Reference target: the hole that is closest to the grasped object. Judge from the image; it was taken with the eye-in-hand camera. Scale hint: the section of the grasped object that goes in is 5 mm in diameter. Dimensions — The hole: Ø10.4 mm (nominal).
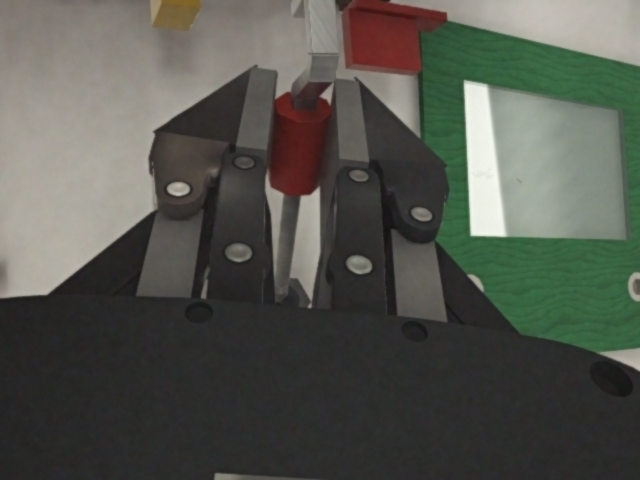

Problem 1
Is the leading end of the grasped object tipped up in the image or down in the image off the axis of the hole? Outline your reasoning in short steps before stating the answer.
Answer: Leading end at (279, 299)
50 mm back along its center line: (294, 180)
If it were straight, that would be at (315, 245)
The difference has a component of 70.0 px up in the image
At about 3.44 px/mm, that's 70.0 / 3.44 = 20.3 mm
Its rear end leans asin(20.3 / 50) = 24° that way, so its leading end points down in the image
Answer: Down
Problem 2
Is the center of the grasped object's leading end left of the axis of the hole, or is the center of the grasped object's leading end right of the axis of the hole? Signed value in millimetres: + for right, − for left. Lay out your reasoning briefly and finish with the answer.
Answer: Leading end at (279, 299), hole at (284, 300)
Gap along the axis ≈ 1.9 mm
Pushed straight in, it lands at (278, 300)
Its miss has a component of 6.5 px left
Scale that way ≈ 2.93 px/mm
Offset = 6.5 / 2.93 = 2.2 mm
Answer: -2.2
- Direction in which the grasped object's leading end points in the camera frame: [-0.13, 0.72, 0.68]
